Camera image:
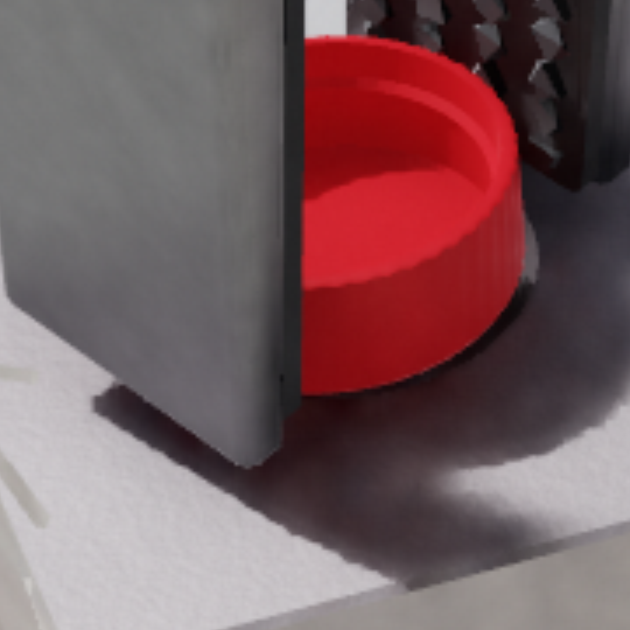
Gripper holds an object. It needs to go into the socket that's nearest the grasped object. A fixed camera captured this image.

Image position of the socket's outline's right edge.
[537, 245]
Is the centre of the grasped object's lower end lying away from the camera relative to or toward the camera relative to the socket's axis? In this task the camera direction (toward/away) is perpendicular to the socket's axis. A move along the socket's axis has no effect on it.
toward
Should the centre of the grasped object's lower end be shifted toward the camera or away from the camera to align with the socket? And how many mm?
away, 3.7 mm
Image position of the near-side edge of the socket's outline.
[354, 398]
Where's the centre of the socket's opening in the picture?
[339, 266]
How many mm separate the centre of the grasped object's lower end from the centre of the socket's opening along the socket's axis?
2.9 mm
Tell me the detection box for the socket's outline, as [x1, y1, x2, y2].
[141, 141, 538, 399]
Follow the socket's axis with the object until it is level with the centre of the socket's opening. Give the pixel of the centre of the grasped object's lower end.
[333, 297]
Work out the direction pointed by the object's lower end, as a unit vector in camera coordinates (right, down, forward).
[0.04, 0.76, 0.65]
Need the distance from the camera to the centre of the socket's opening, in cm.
36.2 cm
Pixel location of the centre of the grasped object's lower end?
[330, 269]
